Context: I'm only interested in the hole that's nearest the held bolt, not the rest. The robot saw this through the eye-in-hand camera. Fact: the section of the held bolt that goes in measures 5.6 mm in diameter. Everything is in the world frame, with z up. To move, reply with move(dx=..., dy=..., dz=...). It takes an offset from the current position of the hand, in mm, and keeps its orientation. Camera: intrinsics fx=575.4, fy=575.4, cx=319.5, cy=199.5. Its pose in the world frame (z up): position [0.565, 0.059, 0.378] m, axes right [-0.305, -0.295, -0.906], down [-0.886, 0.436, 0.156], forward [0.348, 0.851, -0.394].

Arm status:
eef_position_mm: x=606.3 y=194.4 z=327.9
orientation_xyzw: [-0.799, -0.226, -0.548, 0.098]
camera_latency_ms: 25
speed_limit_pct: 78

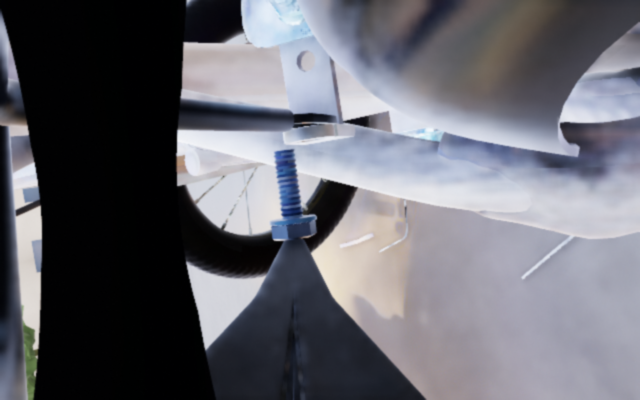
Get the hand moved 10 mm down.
move(dx=0.0, dy=0.0, dz=-10.0)
